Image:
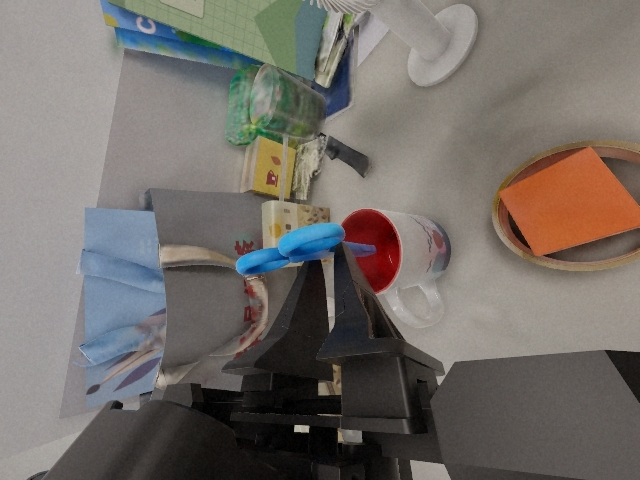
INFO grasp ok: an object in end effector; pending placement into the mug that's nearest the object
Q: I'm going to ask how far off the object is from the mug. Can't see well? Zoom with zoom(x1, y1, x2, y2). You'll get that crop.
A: zoom(280, 130, 460, 310)
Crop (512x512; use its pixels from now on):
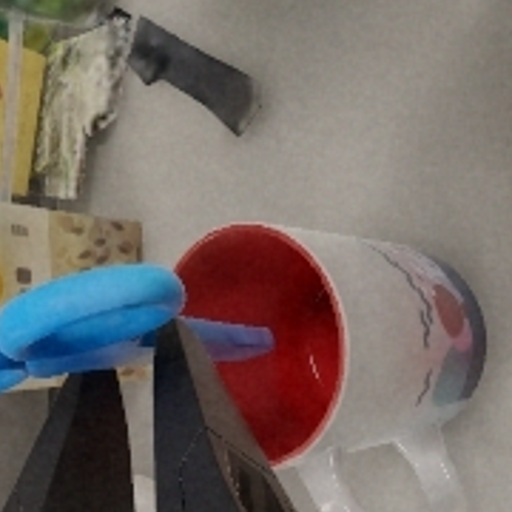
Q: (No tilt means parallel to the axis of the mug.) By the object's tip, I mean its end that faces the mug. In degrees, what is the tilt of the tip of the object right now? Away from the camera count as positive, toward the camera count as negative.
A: +17°
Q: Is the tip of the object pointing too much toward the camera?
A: No
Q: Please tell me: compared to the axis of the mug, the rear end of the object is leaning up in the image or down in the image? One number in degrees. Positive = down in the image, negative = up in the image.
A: -1
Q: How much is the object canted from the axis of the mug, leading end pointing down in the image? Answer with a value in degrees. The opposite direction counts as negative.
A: 1
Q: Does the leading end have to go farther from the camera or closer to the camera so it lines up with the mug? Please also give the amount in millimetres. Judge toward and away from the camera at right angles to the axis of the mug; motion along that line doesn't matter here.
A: farther, 10.9 mm
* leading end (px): (260, 344)
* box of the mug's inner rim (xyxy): [157, 230, 338, 464]
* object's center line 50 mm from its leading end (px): (183, 343)
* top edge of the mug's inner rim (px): (229, 231)
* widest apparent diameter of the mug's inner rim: 234 px
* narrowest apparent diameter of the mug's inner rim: 180 px
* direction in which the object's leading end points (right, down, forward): [0.57, 0.05, 0.82]
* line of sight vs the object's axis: 22 deg
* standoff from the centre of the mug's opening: 0.7 mm
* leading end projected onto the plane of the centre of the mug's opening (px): (261, 344)
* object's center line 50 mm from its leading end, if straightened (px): (140, 349)
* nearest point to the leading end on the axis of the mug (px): (234, 346)
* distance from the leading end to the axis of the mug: 10.9 mm
